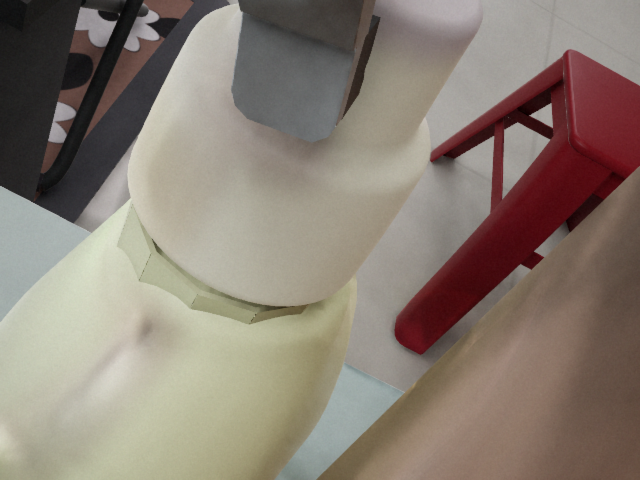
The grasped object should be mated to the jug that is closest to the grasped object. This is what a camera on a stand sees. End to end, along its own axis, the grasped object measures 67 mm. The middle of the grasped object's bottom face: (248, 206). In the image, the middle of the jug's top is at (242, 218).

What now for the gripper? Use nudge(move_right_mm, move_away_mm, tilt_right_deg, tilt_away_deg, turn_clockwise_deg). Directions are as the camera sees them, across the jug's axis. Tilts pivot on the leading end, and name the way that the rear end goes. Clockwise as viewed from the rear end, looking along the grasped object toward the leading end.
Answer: nudge(0.0, -0.2, -1, -4, 0)
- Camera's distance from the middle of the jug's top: 18.7 cm
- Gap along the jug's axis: 4.4 mm
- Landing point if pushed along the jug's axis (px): (242, 218)
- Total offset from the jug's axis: 0.2 mm
